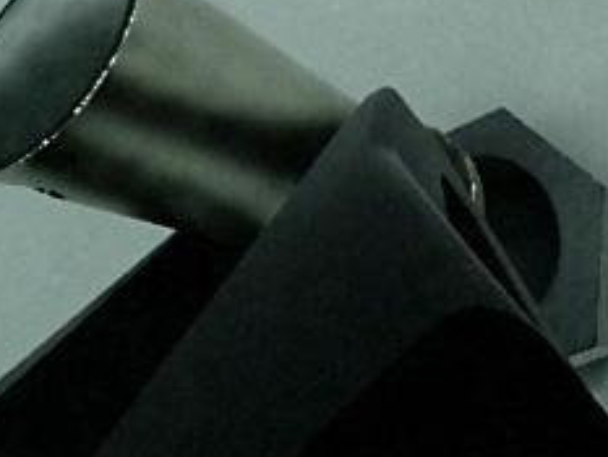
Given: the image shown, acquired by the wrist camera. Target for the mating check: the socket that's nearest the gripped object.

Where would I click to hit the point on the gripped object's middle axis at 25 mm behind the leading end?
(315, 171)

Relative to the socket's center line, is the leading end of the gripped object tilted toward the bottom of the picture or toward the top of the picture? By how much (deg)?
Down, 1 degree

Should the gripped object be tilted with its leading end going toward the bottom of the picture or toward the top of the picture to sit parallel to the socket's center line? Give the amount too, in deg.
Up, 1 degree

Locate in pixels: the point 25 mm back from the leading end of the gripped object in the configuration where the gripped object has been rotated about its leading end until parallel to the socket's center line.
(316, 177)

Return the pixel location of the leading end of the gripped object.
(406, 213)

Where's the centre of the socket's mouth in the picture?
(483, 235)

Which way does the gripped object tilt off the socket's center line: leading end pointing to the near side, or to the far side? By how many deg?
Near side, 1 degree

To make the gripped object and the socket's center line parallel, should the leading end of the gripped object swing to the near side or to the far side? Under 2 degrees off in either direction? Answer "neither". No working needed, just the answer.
neither

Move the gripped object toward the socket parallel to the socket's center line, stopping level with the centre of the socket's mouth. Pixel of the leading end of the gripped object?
(456, 234)

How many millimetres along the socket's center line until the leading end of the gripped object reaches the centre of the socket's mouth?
20.6 mm

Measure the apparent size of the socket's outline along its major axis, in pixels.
173 px

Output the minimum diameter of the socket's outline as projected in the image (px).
145 px

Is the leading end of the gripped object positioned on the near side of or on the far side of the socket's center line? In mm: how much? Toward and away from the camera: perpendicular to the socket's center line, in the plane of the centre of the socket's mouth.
Far side, 4.8 mm

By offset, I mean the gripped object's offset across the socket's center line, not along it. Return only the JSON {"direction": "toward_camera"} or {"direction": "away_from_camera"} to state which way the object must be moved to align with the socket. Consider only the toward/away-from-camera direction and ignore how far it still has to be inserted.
{"direction": "toward_camera"}
